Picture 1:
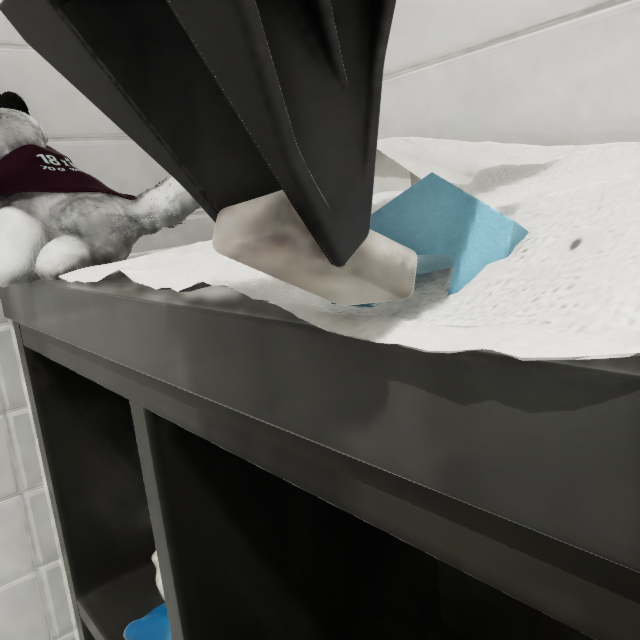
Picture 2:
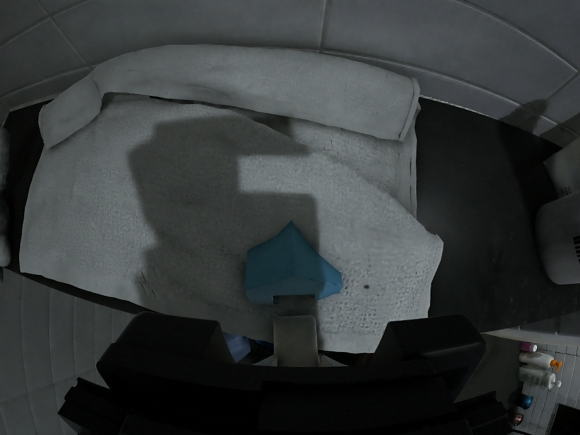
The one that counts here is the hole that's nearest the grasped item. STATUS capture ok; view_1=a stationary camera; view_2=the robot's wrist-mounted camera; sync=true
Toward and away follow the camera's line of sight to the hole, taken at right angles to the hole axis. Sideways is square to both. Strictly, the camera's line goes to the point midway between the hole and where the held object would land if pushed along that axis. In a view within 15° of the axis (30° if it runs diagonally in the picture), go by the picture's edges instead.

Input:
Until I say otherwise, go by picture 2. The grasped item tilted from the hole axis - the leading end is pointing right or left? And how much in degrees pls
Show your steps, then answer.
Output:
Leading end at (294, 318)
30 mm back along its center line: (296, 364)
If it were straight, that would be at (296, 364)
The difference has a component of 0.0 px right
At about 1.7 px/mm, that's 0.0 / 1.7 = 0.0 mm
Its back end leans asin(0.0 / 30) = 0° that way
Answer: 0°
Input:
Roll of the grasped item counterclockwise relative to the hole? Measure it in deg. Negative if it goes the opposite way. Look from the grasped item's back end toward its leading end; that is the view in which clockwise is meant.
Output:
7
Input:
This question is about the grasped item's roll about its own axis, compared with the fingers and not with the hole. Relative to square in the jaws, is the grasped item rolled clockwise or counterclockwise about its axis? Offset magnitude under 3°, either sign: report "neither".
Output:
Counterclockwise
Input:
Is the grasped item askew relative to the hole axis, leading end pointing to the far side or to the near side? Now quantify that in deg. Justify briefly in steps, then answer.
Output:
If it were straight, the grasped item would be seen about 72° from end-on
It's seen about 72° from end-on
Its back end leans 72 - 72 = 0°
Answer: 0°
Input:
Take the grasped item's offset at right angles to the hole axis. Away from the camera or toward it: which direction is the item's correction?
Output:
Toward the camera.
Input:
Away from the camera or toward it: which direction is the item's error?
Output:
Away from the camera.
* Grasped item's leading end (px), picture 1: (381, 280)
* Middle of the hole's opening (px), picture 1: (408, 281)
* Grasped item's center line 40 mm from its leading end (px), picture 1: (272, 230)
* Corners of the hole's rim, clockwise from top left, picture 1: (376, 255), (455, 254), (444, 310), (365, 305)
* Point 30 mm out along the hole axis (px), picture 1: (338, 246)
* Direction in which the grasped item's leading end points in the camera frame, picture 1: [0.68, 0.24, 0.69]
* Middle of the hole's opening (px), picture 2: (294, 299)
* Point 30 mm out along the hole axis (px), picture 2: (295, 345)
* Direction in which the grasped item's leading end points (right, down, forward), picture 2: [-0.03, -0.77, 0.63]
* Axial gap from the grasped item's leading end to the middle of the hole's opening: 11.6 mm
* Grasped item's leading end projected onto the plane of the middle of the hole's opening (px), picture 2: (294, 301)
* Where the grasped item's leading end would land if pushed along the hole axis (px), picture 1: (406, 292)
